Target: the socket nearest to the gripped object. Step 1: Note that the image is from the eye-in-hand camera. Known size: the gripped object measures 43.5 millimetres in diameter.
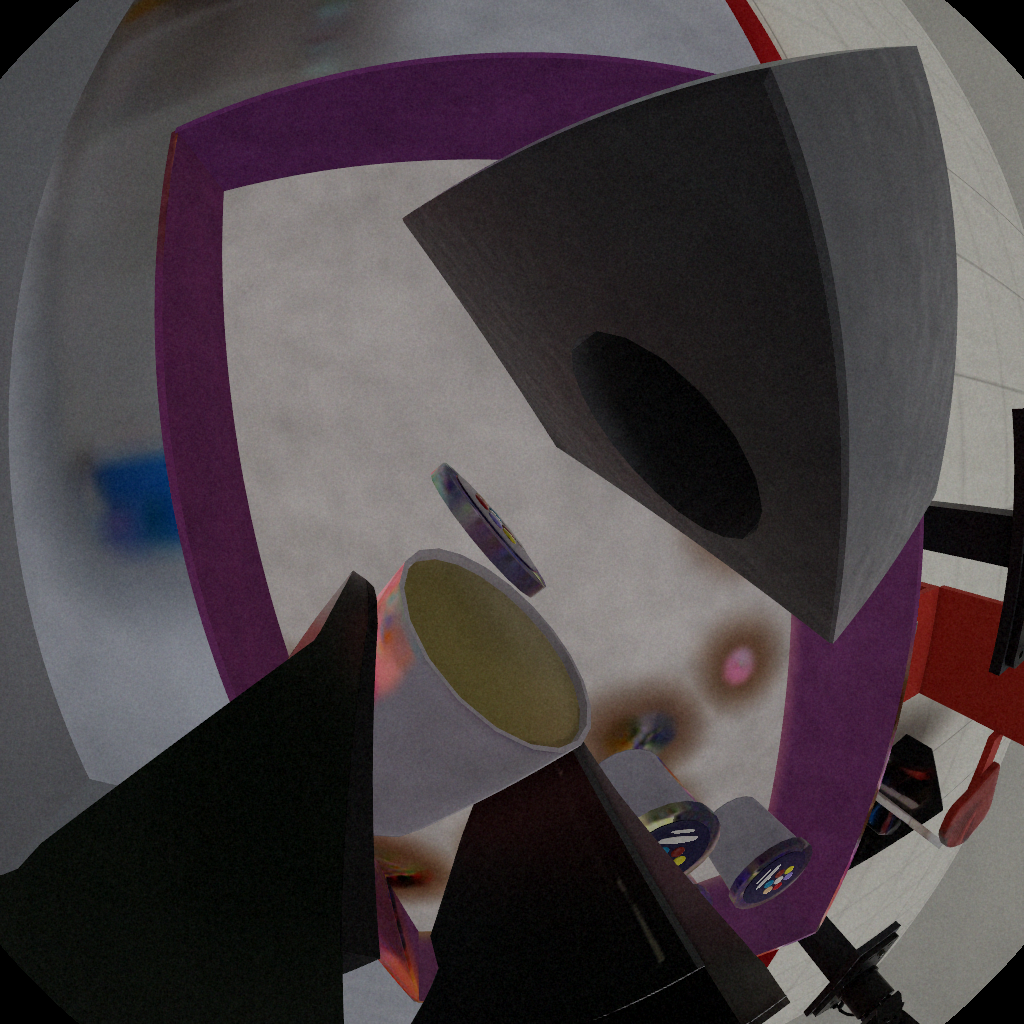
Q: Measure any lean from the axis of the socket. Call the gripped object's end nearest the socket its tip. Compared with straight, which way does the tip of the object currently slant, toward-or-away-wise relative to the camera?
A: Toward the camera
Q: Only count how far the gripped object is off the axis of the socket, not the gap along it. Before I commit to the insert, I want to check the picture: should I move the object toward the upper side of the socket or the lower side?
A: Move it toward the upper side in the picture.
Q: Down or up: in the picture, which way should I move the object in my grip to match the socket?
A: up
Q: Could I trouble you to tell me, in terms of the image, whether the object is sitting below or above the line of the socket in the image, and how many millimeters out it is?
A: Below, 8.6 mm
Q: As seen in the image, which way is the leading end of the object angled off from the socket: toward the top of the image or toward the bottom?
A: top
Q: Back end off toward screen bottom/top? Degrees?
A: Toward screen bottom, 2°
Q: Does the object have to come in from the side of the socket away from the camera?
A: No
